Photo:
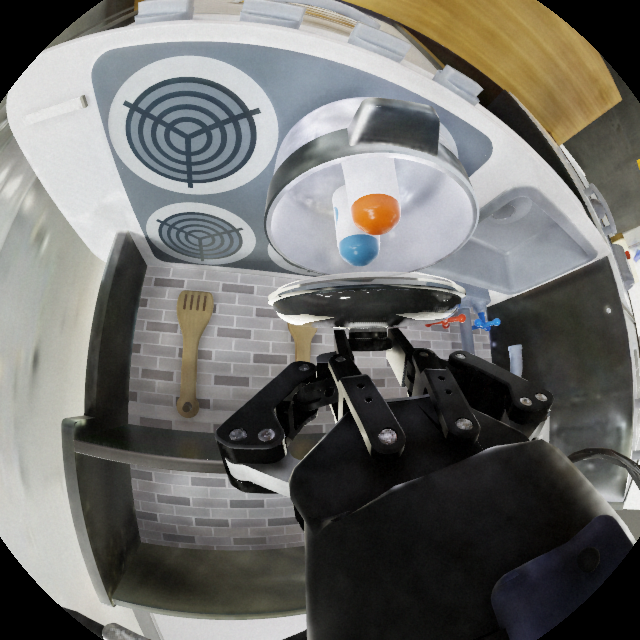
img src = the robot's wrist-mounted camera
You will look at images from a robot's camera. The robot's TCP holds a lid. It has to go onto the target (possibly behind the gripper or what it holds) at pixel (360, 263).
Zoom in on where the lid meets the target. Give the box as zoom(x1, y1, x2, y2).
zoom(250, 170, 520, 440)
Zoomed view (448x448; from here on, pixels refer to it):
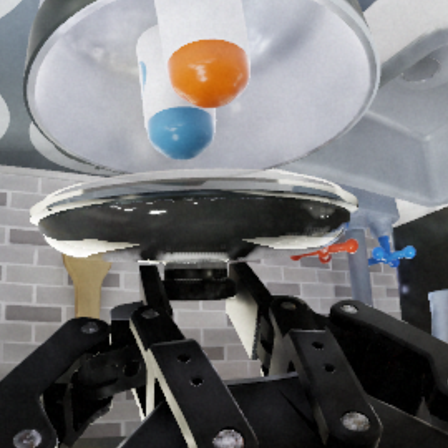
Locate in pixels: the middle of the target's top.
(182, 154)
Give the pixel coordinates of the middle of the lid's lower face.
(193, 206)
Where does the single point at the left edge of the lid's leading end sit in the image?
(50, 212)
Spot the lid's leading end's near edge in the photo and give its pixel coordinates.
(191, 168)
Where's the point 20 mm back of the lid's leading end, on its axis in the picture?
(195, 259)
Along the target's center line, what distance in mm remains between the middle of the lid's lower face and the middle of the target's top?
23 mm
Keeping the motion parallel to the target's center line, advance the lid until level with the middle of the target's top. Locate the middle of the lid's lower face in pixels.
(189, 151)
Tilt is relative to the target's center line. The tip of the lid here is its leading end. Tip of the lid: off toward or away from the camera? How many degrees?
Toward, 11°
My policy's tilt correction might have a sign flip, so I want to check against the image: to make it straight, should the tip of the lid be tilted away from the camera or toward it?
The tip should be tilted away from the camera.
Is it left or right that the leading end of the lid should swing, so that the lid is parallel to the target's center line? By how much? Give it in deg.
1 deg left
